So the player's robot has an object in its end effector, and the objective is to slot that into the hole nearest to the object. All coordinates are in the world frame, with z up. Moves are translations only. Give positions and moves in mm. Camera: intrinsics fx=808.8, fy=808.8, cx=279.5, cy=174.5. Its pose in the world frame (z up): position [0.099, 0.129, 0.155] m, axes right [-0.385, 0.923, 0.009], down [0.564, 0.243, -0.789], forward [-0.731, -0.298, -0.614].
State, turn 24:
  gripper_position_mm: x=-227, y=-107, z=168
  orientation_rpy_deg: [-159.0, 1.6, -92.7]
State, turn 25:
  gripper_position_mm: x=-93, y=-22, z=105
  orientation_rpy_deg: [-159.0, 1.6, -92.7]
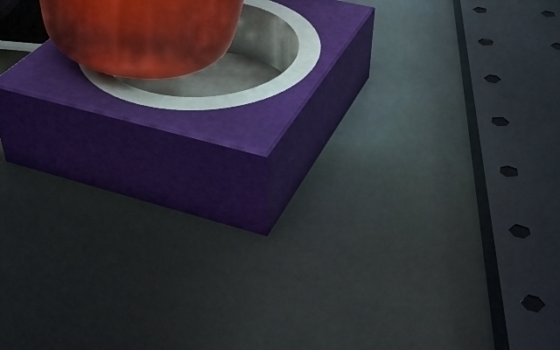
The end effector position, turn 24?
x=-227, y=-107, z=168
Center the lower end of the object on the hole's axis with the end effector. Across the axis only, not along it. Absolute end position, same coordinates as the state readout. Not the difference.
x=-101, y=-5, z=105
